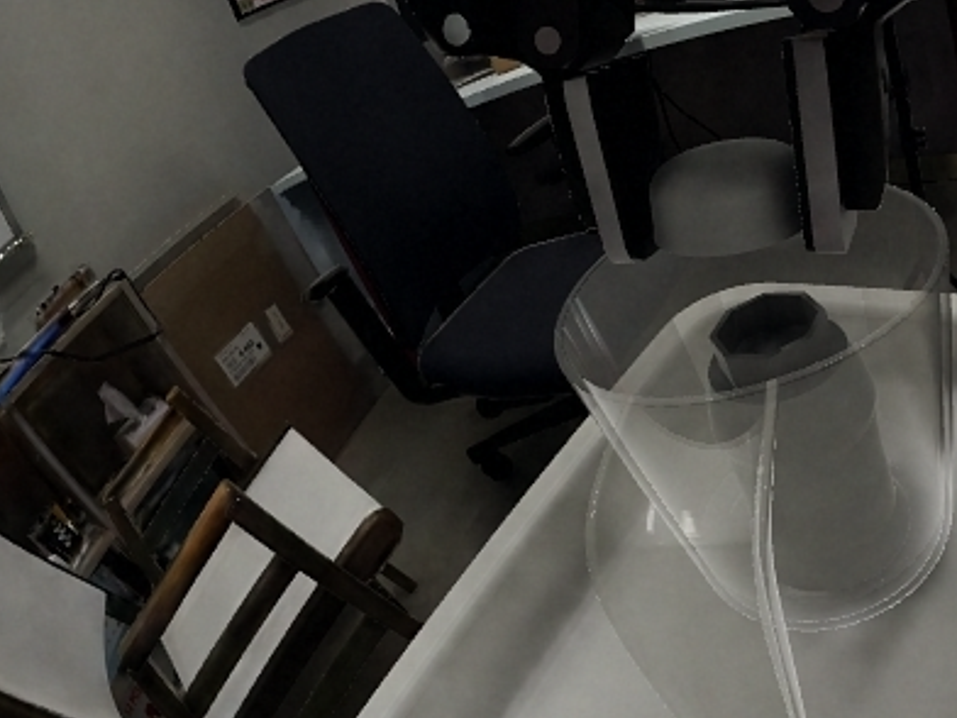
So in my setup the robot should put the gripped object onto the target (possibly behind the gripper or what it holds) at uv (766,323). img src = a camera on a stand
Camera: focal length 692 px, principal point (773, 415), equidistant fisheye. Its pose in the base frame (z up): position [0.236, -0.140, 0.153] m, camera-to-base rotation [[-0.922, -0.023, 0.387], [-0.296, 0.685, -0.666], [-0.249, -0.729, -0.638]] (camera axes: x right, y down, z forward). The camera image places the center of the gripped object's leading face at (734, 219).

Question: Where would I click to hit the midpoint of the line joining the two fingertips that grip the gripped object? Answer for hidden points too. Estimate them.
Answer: (735, 245)
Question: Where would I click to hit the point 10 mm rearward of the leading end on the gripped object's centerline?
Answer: (725, 169)
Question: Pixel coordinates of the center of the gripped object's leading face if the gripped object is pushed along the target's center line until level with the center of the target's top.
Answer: (769, 327)
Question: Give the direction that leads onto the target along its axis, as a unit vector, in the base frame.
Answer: [0.00, 0.00, -1.00]
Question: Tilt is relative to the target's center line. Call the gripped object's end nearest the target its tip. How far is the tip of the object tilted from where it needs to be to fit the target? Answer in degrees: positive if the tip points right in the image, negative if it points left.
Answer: -7°
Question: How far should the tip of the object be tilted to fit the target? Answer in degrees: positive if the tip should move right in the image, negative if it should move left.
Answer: +7°
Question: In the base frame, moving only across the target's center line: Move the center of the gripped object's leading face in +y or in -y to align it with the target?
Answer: -y
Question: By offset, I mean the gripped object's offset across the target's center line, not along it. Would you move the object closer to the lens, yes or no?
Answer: No
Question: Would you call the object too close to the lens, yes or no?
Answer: Yes
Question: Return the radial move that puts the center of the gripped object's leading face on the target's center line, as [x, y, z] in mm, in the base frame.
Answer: [1.2, -1.6, 0.0]
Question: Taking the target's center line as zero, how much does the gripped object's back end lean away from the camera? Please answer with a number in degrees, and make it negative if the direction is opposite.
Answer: 1
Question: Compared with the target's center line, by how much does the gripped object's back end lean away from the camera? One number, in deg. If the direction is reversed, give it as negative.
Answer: 1
